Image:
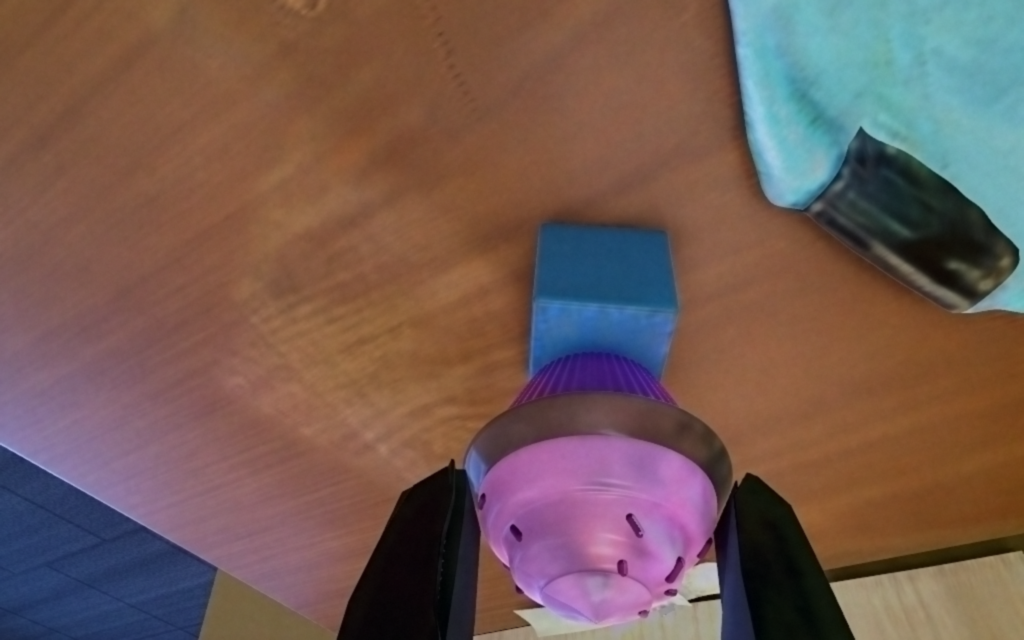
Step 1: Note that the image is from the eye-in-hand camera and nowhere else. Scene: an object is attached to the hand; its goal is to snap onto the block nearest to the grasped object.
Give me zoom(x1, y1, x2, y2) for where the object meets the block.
zoom(310, 10, 940, 640)
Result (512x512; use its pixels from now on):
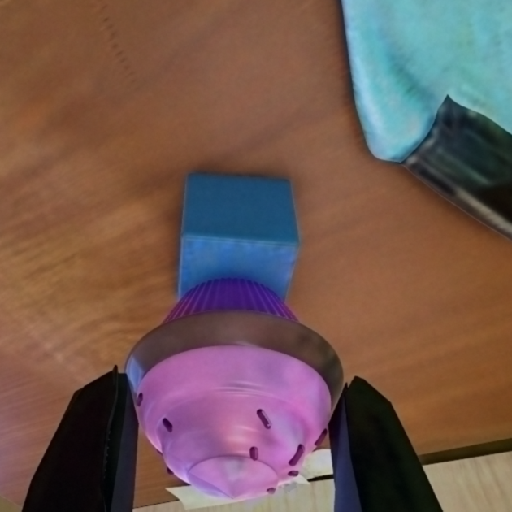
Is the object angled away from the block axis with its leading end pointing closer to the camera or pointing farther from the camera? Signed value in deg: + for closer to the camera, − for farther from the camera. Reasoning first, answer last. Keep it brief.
Leading end at (230, 311)
50 mm back along its center line: (233, 487)
If it were straight, that would be at (231, 489)
The difference has a component of 1.5 px closer to the camera
At about 2.02 px/mm, that's 1.5 / 2.02 = 0.7 mm
Its rear end leans asin(0.7 / 50) = 1° that way, so its leading end points farther from the camera
Final answer: -1
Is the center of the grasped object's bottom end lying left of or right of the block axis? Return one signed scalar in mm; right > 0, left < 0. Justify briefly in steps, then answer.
Leading end at (230, 311), block at (229, 315)
Gap along the axis ≈ 1.9 mm
Pushed straight on, it lands at (229, 306)
Its miss has a component of 1.0 px right
Scale that way ≈ 3.5 px/mm
Offset = 1.0 / 3.5 = 0.3 mm
Final answer: +0.3
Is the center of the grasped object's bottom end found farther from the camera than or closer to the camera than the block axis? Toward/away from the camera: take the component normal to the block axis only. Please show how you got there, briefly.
Leading end at (230, 311), block at (229, 315)
Gap along the axis ≈ 1.9 mm
Pushed straight on, it lands at (229, 306)
Its miss has a component of 8.8 px closer to the camera
Scale that way ≈ 2.28 px/mm
Offset = 8.8 / 2.28 = 3.9 mm
Final answer: Closer
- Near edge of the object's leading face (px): (229, 273)
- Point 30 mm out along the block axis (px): (229, 407)
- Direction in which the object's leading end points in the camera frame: [0.08, -0.67, 0.74]
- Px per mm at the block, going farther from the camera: 2.2
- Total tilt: 1 deg
